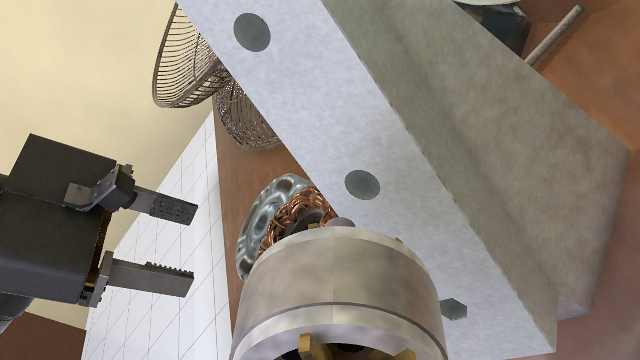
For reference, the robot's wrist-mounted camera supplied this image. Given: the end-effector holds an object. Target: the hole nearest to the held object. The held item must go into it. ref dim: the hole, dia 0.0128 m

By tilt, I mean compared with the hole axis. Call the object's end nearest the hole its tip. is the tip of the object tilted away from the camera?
yes
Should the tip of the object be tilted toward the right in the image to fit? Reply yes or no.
yes
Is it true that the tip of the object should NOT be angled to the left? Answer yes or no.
yes
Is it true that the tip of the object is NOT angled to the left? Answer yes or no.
no
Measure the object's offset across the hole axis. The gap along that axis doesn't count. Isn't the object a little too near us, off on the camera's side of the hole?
Yes
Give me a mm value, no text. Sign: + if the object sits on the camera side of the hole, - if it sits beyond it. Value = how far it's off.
2.8
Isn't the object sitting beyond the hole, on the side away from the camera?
No
